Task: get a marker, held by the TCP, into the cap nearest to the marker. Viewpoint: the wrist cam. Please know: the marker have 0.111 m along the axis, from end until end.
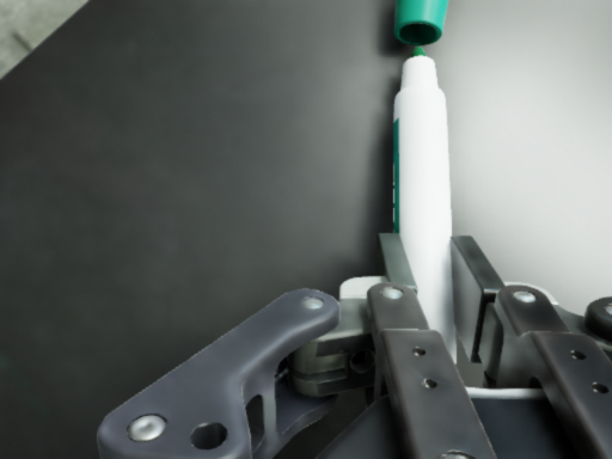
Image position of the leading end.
(418, 48)

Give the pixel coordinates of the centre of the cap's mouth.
(417, 34)

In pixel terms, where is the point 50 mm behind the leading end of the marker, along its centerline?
(421, 174)

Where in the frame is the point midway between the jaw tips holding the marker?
(421, 264)

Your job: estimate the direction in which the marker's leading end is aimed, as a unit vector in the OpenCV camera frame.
[0.05, -0.94, 0.34]

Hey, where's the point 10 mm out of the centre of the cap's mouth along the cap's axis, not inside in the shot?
(413, 59)

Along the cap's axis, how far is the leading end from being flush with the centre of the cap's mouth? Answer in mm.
2.7 mm

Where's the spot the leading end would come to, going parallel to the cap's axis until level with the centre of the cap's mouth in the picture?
(419, 42)

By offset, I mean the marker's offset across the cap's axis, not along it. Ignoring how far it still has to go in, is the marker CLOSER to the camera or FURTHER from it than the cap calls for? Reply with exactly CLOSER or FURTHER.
FURTHER

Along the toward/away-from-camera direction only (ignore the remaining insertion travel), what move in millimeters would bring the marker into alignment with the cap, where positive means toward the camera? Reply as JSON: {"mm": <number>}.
{"mm": 5.1}

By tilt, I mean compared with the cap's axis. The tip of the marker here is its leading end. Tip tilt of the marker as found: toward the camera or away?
As found, the tip is tilted 8.8° away from the camera.

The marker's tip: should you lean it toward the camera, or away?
toward

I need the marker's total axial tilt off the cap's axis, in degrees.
11.8°
